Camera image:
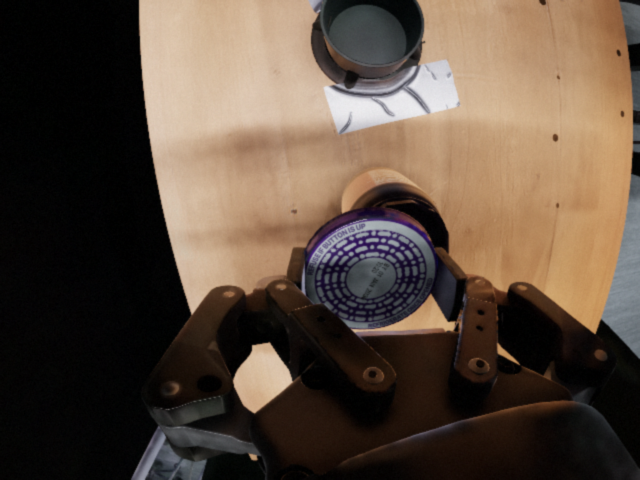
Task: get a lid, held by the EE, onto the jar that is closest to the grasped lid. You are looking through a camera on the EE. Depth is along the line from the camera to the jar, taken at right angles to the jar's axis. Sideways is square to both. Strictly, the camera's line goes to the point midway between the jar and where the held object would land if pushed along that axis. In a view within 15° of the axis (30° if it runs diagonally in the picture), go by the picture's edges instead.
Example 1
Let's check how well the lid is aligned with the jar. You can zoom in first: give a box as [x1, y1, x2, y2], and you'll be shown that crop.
[170, 100, 490, 420]
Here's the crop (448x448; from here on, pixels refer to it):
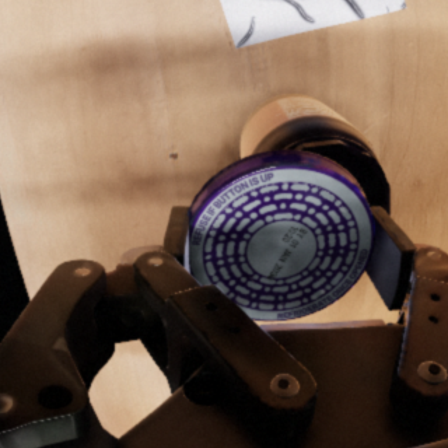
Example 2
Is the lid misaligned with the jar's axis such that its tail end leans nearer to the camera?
no
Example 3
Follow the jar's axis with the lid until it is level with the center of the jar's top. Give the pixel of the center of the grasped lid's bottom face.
[271, 201]
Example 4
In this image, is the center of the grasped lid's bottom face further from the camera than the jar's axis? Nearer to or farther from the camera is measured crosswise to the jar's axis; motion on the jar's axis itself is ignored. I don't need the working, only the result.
no
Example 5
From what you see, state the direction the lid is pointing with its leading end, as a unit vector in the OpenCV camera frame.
[-0.01, -0.48, 0.88]
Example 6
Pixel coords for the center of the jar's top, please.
[327, 210]
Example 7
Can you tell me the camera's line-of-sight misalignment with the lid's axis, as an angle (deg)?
35.3
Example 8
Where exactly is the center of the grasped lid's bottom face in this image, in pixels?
[278, 237]
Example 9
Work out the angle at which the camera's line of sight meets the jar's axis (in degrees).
24.9
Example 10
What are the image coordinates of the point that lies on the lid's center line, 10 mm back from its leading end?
[282, 253]
